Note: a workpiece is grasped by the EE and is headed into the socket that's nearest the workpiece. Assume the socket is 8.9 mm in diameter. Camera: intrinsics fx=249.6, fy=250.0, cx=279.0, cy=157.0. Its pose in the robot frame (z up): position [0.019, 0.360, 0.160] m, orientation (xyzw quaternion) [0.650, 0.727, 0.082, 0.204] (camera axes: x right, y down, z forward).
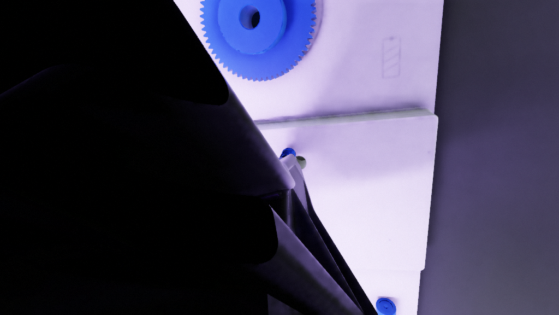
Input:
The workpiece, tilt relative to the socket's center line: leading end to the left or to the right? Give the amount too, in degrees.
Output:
Hard to tell from this view: probably between 33.0° left and 7.0° right. I'd look again from closer, or from another side.
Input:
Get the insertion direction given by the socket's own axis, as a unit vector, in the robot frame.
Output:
[0.00, 0.00, -1.00]
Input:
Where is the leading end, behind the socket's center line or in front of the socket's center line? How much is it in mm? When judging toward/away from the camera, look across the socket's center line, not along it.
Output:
in front, 5.0 mm
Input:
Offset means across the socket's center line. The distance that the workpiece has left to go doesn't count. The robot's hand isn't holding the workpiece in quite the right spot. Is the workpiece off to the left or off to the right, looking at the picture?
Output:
It's off to the left.
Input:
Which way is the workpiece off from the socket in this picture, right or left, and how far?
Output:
Left, 7.5 mm
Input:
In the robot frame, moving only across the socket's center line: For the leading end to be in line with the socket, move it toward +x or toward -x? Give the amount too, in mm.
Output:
+x, 6.5 mm
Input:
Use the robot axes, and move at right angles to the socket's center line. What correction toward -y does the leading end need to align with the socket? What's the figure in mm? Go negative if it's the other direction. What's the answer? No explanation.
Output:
-6.3
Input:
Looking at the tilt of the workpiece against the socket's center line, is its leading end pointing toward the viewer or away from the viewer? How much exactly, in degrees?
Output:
Can't tell exactly from this view: somewhere between 23.0° toward and 18.0° away. A closer look or another angle would help.
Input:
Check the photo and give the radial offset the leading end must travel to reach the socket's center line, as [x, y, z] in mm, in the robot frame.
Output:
[6.5, 6.3, 0.0]
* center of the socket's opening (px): [299, 162]
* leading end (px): [289, 153]
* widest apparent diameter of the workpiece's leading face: 14 px
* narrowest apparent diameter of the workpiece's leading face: 13 px
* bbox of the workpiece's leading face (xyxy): [282, 147, 295, 160]
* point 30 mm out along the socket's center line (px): [291, 187]
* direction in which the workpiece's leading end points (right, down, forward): [0.19, -0.39, 0.90]
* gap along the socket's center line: 3.7 mm
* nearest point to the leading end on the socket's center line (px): [298, 165]
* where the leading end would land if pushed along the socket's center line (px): [289, 151]
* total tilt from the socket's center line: 0.2°
